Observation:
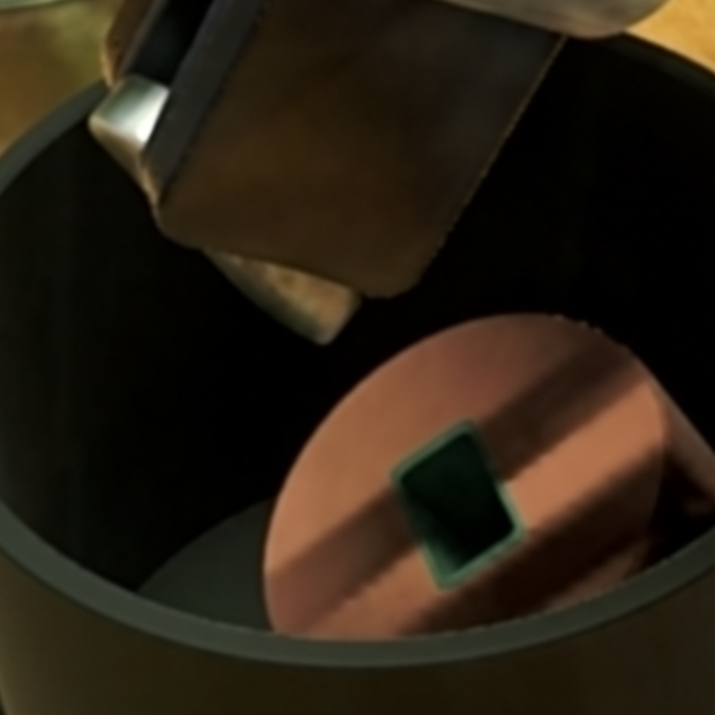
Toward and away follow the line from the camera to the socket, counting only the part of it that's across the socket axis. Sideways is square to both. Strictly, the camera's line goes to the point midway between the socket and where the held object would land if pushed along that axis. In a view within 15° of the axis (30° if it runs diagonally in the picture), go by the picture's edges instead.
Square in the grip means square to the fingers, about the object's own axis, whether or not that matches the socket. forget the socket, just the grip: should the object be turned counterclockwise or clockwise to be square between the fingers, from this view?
clockwise
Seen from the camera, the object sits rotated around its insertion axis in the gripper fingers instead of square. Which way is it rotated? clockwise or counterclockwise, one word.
counterclockwise
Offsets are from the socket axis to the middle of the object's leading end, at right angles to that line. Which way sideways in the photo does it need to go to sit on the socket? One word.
left
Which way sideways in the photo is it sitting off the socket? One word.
right
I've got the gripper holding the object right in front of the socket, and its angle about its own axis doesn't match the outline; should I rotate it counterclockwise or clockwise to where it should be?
Rotate it 25° clockwise.
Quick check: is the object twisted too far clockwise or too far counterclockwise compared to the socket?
counterclockwise
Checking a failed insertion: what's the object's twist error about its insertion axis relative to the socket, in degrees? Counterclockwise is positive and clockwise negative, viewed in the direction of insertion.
25°
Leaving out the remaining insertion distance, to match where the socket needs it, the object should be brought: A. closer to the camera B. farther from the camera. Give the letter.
B
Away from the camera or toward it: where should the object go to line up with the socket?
Away from it
